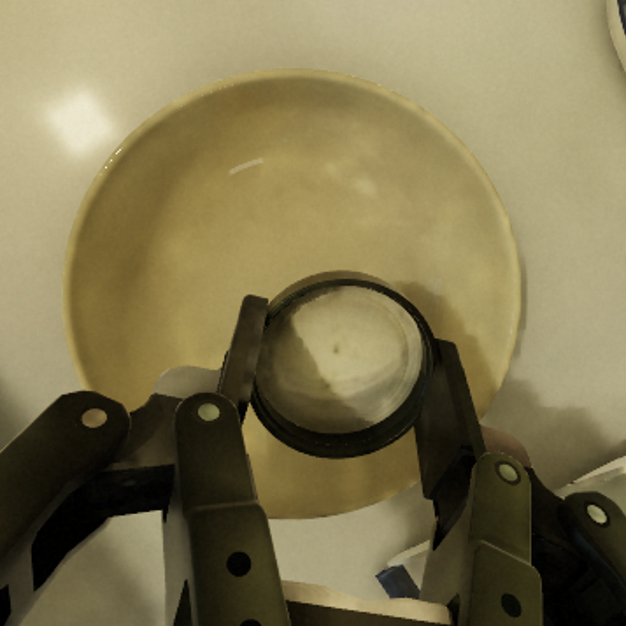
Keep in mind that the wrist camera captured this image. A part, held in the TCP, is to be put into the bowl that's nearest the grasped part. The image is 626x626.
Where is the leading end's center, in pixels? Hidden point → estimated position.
(338, 355)
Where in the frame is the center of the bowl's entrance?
(301, 309)
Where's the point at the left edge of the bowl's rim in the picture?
(69, 314)
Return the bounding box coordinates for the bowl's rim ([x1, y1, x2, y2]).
[71, 76, 514, 511]
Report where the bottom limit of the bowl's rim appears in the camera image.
(303, 514)
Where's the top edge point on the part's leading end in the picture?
(339, 267)
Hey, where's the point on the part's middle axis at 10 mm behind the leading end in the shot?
(342, 369)
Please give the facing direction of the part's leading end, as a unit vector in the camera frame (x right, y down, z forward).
[-0.09, -0.24, 0.97]
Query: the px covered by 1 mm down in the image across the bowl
3.1
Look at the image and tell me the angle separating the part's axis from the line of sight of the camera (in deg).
21.6
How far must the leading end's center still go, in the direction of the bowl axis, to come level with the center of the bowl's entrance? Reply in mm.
Hard to tell from nearly end-on: roughly 14 to 32 mm. A side view would settle it.
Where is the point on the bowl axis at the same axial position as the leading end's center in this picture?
(303, 324)
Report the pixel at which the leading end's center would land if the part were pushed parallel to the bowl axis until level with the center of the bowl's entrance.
(332, 337)
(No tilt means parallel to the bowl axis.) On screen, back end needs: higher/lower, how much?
Higher, 4.8°
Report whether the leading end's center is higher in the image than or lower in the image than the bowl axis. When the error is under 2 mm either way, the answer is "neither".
lower
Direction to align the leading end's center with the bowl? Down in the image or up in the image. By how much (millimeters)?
9.3 mm up
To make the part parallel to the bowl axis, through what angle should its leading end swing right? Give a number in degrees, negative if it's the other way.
-0.6
